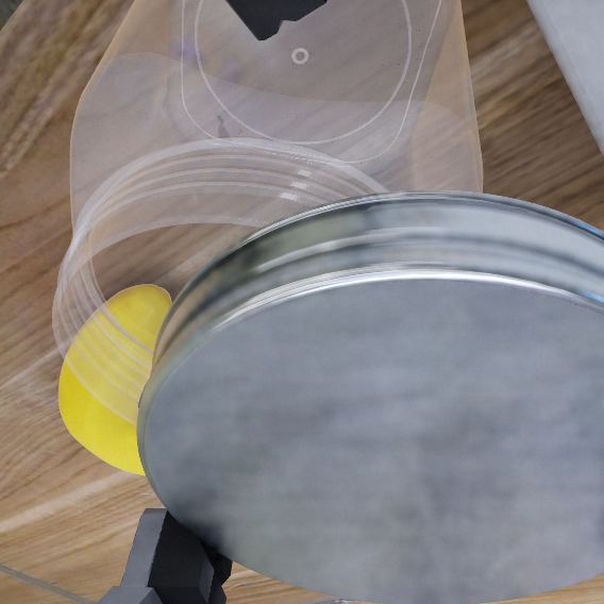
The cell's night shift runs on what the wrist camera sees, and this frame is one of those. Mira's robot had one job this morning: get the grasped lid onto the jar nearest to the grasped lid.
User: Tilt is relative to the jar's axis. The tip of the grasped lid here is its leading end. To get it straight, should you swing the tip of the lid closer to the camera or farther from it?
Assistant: closer
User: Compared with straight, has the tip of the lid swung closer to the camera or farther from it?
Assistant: farther
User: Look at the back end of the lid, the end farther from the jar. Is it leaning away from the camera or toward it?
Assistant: Toward it
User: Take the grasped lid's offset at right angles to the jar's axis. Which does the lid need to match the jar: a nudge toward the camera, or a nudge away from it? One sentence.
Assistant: It needs a nudge away from the camera.
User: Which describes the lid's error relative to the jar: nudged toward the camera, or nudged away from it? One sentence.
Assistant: It's nudged toward the camera.
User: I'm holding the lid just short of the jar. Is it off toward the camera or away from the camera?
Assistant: It's off toward the camera.
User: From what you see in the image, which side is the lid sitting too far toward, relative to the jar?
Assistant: The right
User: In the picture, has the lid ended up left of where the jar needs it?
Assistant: No
